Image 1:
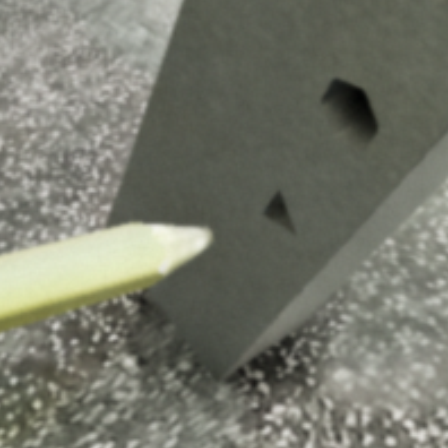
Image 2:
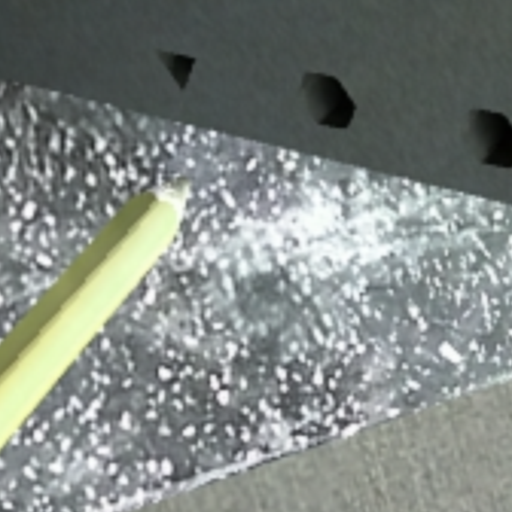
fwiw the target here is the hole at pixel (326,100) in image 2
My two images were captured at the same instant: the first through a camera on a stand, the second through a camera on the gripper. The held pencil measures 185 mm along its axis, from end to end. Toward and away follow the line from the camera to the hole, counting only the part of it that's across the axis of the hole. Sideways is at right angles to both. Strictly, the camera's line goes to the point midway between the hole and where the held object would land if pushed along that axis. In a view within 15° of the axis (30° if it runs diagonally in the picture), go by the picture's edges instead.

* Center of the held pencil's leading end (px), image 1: [209, 236]
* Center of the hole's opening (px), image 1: [348, 115]
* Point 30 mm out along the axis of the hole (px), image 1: [173, 212]
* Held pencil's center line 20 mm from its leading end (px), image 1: [82, 271]
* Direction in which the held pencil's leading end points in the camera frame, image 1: [0.77, -0.27, 0.58]
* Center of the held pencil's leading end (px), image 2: [184, 181]
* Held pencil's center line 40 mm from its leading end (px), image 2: [51, 334]
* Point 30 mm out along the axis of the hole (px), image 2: [209, 218]
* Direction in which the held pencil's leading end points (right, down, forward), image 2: [0.32, -0.46, 0.83]
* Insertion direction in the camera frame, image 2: [0.51, -0.55, 0.66]
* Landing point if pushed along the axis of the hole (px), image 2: [270, 98]
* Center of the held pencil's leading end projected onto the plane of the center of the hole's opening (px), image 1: [327, 167]
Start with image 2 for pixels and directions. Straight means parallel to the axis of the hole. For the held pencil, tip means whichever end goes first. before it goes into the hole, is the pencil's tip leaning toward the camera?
no
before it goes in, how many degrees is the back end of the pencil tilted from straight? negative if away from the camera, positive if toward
+15.4°
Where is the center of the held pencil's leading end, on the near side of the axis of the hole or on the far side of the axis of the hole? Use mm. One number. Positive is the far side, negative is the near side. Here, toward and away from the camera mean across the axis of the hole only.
8.6
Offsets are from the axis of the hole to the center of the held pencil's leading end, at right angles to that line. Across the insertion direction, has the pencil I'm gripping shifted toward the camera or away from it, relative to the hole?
It has shifted away from the camera.
